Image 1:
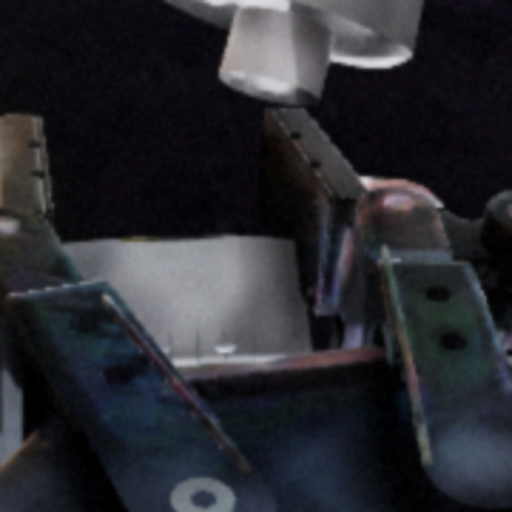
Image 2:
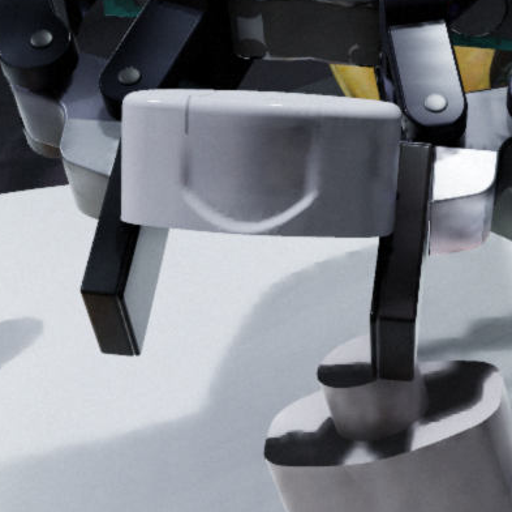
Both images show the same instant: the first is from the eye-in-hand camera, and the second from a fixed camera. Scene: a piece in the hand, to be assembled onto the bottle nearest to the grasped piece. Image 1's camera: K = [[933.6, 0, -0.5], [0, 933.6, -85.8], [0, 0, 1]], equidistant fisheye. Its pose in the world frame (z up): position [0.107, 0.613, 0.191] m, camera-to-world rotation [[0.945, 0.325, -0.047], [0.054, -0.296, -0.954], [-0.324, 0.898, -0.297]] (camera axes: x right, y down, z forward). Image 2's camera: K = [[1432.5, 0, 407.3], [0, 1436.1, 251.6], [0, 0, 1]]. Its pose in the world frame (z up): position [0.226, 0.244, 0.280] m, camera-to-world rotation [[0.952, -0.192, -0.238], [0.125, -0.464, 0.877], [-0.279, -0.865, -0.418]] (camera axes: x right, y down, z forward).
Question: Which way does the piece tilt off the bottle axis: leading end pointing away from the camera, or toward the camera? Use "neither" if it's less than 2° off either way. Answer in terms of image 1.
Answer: away
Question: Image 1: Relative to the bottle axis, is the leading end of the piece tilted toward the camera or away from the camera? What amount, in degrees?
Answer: 15° away
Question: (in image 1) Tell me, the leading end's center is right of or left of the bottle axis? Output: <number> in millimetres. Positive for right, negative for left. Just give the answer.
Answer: -9
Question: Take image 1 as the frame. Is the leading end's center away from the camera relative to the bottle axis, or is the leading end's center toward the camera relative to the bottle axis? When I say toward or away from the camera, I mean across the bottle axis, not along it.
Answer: away
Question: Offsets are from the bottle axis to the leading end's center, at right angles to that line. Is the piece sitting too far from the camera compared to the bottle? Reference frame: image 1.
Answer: Yes
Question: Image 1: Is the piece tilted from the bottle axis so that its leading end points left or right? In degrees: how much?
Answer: 21° left
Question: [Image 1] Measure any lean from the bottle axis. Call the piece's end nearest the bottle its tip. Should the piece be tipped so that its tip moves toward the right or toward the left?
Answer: Its tip should move toward the right.
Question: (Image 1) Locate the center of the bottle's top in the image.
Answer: (268, 89)
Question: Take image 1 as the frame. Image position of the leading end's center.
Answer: (163, 259)
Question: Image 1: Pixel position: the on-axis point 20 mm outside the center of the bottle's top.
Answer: (236, 202)
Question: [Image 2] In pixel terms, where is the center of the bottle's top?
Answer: (363, 359)
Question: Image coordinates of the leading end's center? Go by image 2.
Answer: (259, 223)
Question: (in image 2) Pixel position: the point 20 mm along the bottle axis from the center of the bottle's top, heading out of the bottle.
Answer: (330, 263)
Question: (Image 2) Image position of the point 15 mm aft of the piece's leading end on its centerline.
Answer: (263, 134)
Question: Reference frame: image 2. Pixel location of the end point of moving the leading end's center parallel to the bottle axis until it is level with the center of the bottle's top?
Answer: (318, 382)
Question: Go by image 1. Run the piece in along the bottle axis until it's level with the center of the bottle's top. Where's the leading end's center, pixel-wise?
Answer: (218, 80)
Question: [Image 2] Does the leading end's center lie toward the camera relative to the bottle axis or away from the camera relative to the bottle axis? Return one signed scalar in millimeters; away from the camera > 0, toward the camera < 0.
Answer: -2
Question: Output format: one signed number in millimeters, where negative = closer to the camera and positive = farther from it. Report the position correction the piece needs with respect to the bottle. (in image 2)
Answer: 2
